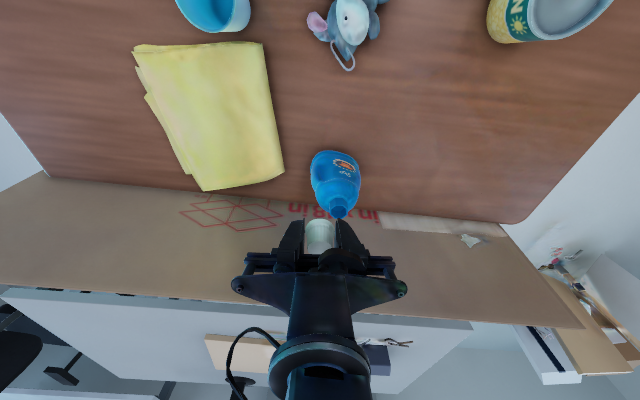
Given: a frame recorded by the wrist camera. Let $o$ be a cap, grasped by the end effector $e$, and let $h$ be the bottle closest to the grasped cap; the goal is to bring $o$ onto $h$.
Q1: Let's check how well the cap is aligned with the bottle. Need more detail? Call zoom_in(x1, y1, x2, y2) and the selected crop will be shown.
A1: zoom_in(280, 170, 380, 270)
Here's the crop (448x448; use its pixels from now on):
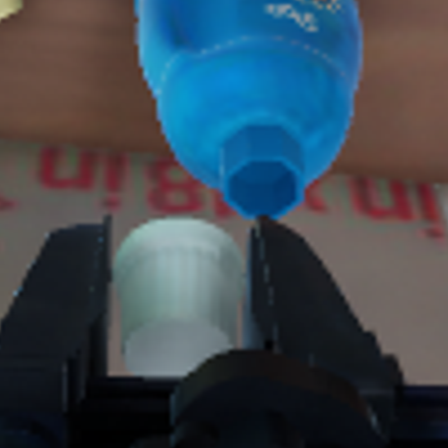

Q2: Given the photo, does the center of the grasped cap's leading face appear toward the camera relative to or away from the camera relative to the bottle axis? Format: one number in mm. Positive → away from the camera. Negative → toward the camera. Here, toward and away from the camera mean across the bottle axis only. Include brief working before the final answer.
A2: Leading end at (179, 264), bottle at (264, 187)
Gap along the axis ≈ 36.0 mm
Pushed straight on, it lands at (182, 157)
Its miss has a component of 33.1 px toward the camera
Scale that way ≈ 3.37 px/mm
Offset = 33.1 / 3.37 = 9.8 mm
Final answer: -9.8

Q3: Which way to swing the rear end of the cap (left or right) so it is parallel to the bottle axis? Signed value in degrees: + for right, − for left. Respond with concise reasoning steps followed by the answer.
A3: Leading end at (179, 264)
20 mm back along its center line: (178, 340)
If it were straight, that would be at (176, 339)
The difference has a component of 1.6 px right
At about 5.46 px/mm, that's 1.6 / 5.46 = 0.3 mm
Its rear end leans asin(0.3 / 20) = 1° that way, so its leading end points left
Final answer: -1

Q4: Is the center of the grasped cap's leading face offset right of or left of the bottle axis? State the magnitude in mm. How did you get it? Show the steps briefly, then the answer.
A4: Leading end at (179, 264), bottle at (264, 187)
Gap along the axis ≈ 36.0 mm
Pushed straight on, it lands at (182, 157)
Its miss has a component of 80.5 px left
Scale that way ≈ 4.25 px/mm
Offset = 80.5 / 4.25 = 18.9 mm
Final answer: Left, 18.9 mm
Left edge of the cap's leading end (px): (114, 266)
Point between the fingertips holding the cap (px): (179, 276)
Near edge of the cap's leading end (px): (175, 214)
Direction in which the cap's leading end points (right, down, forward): [0.01, -0.58, 0.81]
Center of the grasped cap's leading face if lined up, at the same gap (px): (273, 297)
